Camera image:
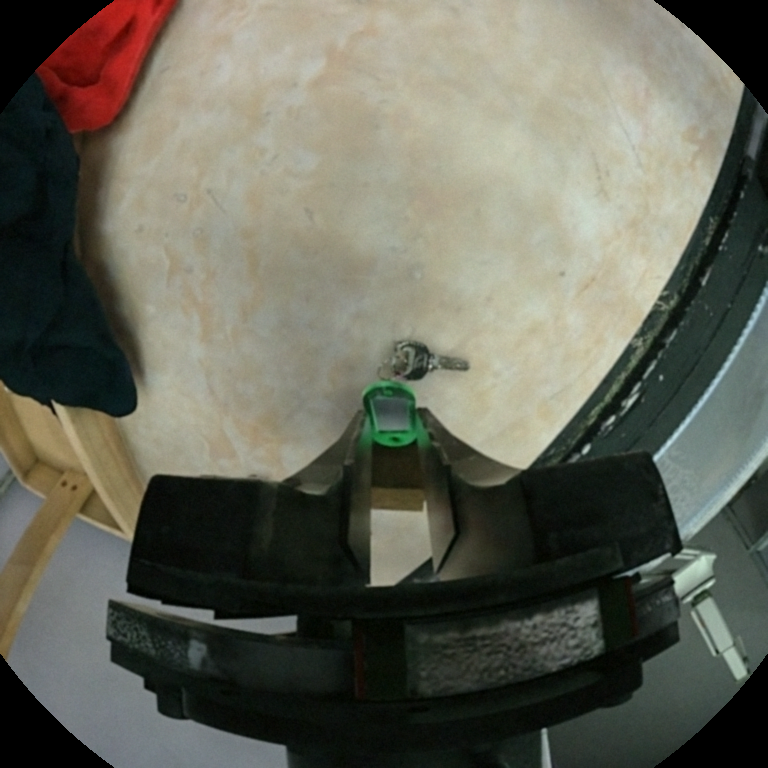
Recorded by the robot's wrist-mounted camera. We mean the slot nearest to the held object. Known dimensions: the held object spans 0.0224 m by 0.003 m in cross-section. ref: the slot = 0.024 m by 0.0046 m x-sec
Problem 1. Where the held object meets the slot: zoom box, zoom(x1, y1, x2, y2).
zoom(330, 380, 460, 510)
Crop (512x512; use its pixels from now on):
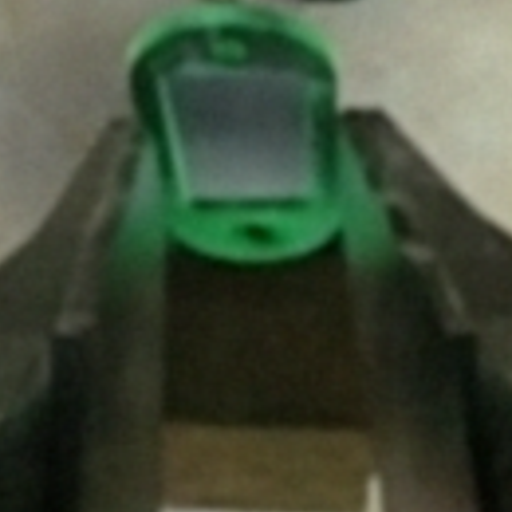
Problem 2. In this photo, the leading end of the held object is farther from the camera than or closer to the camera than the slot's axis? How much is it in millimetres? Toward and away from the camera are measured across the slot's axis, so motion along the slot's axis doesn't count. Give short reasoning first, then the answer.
Leading end at (257, 251), slot at (256, 237)
Gap along the axis ≈ 11.7 mm
Pushed straight in, it lands at (261, 292)
Its miss has a component of 55.1 px closer to the camera
Scale that way ≈ 6.32 px/mm
Offset = 55.1 / 6.32 = 8.7 mm
=> 8.7 mm closer
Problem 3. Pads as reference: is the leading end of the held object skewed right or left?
Right
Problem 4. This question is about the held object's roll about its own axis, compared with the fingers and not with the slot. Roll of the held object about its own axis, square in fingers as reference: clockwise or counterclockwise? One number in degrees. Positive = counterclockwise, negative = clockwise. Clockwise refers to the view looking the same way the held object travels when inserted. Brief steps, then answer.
Across its leading end, its midline runs from (217, 252) to (298, 251)
Square in the fingers, that would run from (217, 255) to (298, 248)
So it's rolled about 5° clockwise
=> -5
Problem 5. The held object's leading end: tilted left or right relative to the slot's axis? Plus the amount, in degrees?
2° right
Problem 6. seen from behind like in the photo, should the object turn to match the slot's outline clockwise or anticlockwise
clockwise
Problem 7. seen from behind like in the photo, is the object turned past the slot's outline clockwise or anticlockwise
anticlockwise
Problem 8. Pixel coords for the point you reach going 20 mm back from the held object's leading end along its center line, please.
(246, 170)
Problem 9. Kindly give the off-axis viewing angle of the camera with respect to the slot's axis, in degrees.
30
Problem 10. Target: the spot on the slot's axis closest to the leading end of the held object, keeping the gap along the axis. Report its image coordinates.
(252, 194)
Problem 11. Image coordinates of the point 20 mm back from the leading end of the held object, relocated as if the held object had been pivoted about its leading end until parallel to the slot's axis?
(251, 168)
